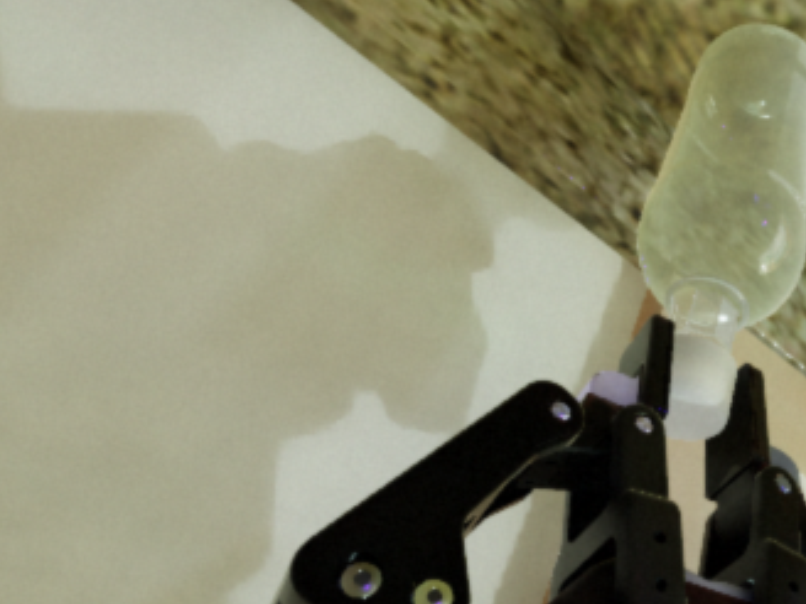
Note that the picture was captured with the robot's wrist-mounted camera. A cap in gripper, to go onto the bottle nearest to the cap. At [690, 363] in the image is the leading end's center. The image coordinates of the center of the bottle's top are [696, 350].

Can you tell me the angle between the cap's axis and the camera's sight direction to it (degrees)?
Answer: 54°

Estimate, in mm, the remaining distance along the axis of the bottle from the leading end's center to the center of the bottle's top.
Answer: 7.6 mm

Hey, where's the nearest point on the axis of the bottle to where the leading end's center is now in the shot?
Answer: [691, 370]

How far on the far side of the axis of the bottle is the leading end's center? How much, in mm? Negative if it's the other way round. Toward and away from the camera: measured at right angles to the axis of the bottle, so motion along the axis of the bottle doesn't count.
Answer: -3.3

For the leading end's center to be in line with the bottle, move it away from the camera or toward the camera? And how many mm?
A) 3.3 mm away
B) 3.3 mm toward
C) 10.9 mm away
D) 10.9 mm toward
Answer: A

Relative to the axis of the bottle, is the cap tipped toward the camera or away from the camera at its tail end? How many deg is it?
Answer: toward, 1°
